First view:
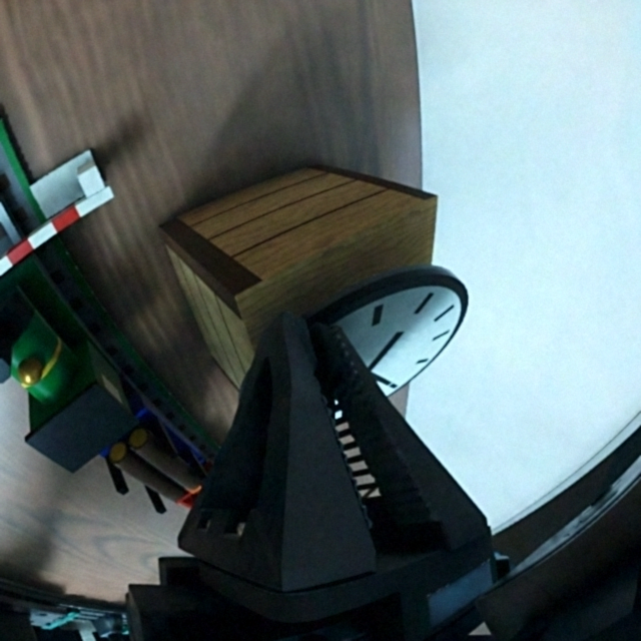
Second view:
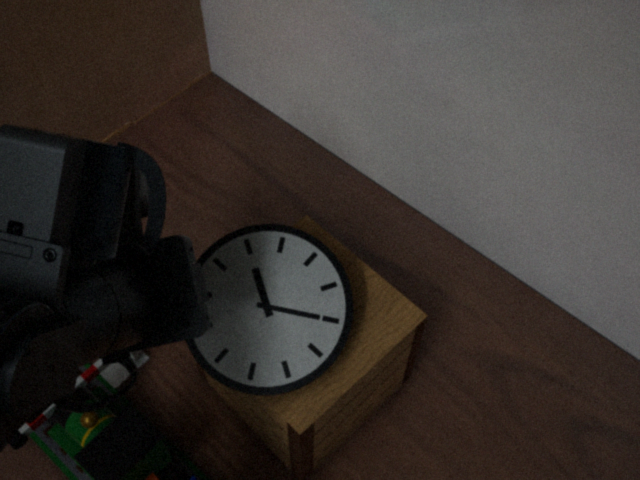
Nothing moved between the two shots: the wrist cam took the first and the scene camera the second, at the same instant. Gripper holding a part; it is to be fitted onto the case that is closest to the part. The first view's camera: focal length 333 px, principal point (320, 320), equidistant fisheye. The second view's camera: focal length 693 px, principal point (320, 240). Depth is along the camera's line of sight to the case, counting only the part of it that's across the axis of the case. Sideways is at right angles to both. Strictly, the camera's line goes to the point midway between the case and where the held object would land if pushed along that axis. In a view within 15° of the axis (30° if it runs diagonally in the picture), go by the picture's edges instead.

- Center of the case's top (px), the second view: (303, 313)
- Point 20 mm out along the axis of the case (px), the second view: (303, 300)
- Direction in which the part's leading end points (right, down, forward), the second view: [0.01, 0.27, 0.96]
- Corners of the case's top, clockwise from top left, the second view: (178, 311), (306, 214), (428, 315), (300, 435)
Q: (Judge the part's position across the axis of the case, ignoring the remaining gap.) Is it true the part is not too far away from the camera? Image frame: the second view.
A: Yes
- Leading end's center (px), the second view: (267, 308)
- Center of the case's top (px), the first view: (363, 334)
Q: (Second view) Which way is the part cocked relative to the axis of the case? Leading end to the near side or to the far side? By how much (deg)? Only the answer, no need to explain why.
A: 20° to the far side
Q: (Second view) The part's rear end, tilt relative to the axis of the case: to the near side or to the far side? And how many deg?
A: 20° to the near side
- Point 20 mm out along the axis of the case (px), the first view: (387, 350)
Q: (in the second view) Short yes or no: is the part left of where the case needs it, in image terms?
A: Yes
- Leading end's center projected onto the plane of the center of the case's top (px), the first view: (331, 340)
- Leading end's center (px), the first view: (360, 362)
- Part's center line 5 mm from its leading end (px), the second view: (267, 307)
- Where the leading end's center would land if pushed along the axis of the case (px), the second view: (269, 322)
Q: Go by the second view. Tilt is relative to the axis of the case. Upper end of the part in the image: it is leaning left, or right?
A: left
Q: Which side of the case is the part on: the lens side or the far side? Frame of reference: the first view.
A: the lens side
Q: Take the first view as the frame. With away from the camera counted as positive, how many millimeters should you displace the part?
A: 25.6 mm
